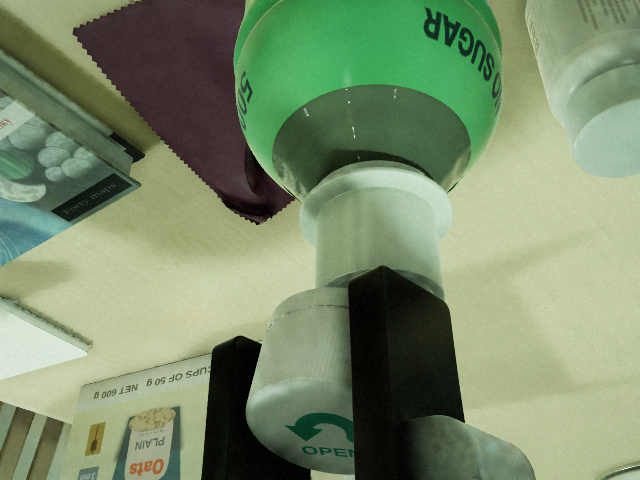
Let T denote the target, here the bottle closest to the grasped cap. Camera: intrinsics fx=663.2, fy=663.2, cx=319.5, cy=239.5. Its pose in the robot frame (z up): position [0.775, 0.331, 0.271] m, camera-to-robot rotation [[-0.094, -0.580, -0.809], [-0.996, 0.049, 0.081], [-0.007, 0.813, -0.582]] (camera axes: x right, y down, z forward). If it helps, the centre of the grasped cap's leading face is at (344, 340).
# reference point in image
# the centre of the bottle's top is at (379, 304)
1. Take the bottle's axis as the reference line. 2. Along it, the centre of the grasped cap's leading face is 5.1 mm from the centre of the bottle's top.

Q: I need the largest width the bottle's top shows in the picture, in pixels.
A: 130 px
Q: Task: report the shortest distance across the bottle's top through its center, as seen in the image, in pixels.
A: 65 px
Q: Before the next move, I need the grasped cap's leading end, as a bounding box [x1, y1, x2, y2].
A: [269, 286, 423, 387]
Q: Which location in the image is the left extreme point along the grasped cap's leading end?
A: (269, 333)
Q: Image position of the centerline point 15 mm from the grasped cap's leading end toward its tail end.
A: (331, 405)
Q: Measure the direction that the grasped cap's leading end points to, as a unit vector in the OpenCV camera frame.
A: [0.18, -0.67, 0.72]
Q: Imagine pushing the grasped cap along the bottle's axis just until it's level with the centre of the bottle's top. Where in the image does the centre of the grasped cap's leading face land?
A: (344, 317)
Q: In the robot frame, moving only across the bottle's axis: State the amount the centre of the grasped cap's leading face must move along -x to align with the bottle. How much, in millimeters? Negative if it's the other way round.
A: -4.9
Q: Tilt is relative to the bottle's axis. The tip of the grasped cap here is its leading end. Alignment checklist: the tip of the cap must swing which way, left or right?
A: left
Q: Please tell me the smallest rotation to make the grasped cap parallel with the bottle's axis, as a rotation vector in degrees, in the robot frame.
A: [9, -12, 0]
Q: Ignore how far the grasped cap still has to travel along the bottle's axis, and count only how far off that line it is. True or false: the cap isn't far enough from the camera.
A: False
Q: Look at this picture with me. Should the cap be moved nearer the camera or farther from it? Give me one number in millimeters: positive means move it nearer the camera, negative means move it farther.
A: +5.1 mm
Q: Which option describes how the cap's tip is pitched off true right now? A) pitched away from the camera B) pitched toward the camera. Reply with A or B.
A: A
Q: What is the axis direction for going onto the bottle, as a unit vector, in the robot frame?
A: [0.00, 0.00, -1.00]
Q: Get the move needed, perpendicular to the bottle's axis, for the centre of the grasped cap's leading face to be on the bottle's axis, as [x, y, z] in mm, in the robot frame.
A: [4.9, -7.2, 0.0]
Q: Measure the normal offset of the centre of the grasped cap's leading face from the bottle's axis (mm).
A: 8.8 mm
